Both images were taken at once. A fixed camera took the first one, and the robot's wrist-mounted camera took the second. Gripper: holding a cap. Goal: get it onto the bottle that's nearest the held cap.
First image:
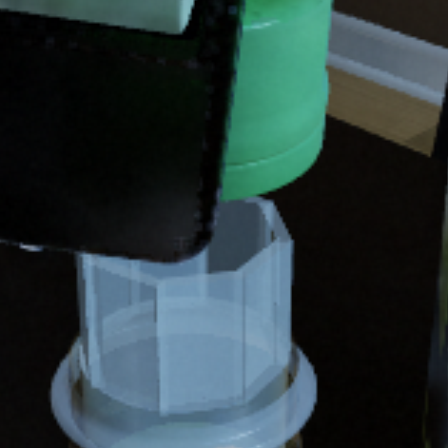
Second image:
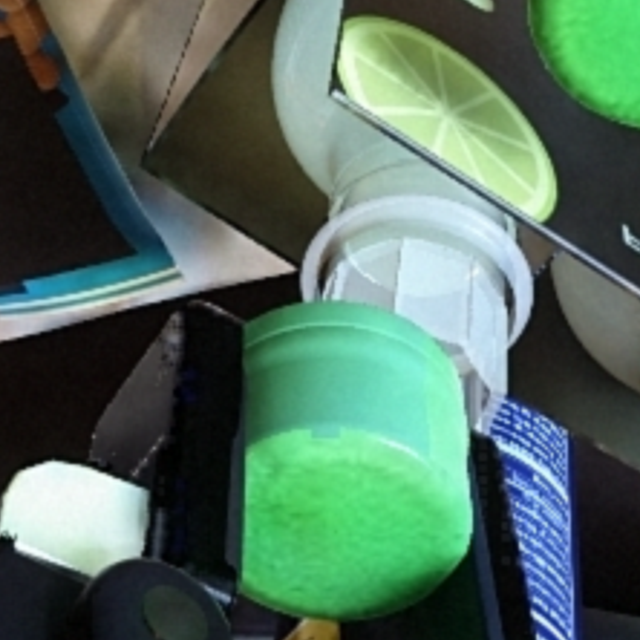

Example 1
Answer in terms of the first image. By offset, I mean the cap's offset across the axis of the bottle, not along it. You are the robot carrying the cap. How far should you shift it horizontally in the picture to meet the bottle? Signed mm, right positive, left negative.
-1 mm

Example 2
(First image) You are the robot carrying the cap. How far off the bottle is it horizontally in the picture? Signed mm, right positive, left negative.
+1 mm

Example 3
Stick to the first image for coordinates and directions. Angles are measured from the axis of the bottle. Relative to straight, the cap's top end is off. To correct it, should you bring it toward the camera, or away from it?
away

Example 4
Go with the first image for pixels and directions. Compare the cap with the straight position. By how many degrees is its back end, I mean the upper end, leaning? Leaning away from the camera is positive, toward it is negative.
-6°

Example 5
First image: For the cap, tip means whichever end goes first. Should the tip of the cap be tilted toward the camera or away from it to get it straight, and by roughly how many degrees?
Toward the camera, 6°

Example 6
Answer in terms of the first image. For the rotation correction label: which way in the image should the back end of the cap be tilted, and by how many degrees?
Left, 3°

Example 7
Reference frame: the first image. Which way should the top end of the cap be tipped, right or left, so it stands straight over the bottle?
It should be tipped left.

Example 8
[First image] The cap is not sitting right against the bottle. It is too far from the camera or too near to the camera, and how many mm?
Too far from the camera, by 8 mm.

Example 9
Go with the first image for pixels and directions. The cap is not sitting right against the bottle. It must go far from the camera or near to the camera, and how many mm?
Near to the camera, by 8 mm.
